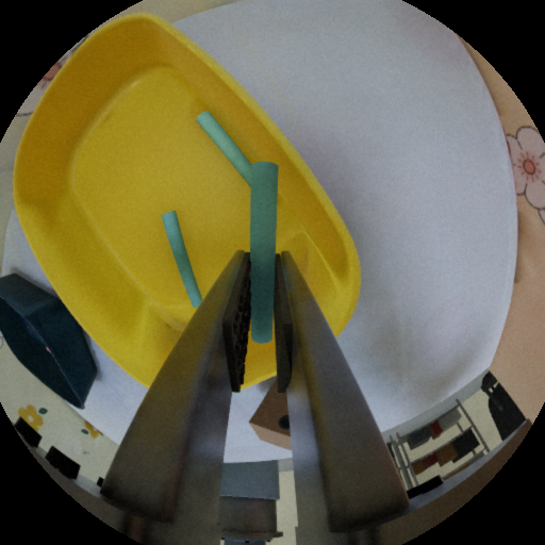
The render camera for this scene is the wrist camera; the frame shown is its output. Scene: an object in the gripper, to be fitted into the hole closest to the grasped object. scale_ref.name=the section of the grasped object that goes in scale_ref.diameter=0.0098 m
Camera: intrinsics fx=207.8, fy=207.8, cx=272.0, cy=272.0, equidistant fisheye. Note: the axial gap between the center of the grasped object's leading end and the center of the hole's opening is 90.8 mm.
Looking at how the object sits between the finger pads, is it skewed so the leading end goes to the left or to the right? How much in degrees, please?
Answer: 0°
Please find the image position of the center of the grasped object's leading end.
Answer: x=261, y=338
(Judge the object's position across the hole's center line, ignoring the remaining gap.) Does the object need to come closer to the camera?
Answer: No.
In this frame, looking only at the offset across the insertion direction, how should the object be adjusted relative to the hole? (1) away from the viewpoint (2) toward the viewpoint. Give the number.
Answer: 1
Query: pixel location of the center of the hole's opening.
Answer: x=287, y=422
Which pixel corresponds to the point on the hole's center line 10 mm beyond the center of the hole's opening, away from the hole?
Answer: x=285, y=416
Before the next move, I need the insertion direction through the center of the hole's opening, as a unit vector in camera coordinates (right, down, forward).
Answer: [0.19, 0.91, 0.36]
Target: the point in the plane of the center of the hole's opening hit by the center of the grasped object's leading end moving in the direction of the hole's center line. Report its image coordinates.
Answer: x=290, y=427
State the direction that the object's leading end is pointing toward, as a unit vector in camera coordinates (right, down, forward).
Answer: [-0.02, 0.98, 0.18]
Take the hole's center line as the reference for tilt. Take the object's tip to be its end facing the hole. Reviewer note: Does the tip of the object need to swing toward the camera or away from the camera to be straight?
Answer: The tip needs to swing 9° away from the camera.
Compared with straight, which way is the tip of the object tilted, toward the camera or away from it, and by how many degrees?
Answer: Toward the camera, 9°
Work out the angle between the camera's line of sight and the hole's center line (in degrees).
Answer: 28°
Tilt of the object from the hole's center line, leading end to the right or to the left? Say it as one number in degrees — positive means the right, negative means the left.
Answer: -15
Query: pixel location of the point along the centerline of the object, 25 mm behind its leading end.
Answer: x=262, y=283
